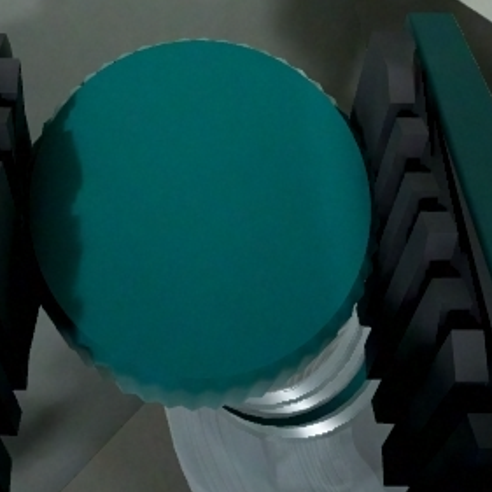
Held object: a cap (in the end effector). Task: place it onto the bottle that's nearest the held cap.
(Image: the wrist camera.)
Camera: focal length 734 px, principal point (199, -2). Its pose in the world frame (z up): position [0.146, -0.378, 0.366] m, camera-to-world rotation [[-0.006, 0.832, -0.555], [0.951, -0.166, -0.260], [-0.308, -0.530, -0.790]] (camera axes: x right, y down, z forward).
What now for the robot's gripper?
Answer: Swing the cap's rear end 19° left, pivoting on its leading end. Then guide it straight on.

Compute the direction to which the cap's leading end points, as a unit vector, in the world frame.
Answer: [-0.01, -0.33, -0.94]

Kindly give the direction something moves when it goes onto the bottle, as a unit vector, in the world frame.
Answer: [0.00, 0.00, -1.00]

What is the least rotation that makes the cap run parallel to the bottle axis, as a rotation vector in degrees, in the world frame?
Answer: [19, -1, 0]
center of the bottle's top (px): (255, 283)
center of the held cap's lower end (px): (197, 227)
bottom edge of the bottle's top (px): (261, 410)
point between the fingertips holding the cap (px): (195, 105)
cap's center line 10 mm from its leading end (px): (199, 195)
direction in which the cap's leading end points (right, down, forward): [-0.02, 0.55, 0.84]
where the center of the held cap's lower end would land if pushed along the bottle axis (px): (258, 283)
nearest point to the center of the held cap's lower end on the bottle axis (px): (193, 227)
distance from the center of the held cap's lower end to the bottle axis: 0.4 mm
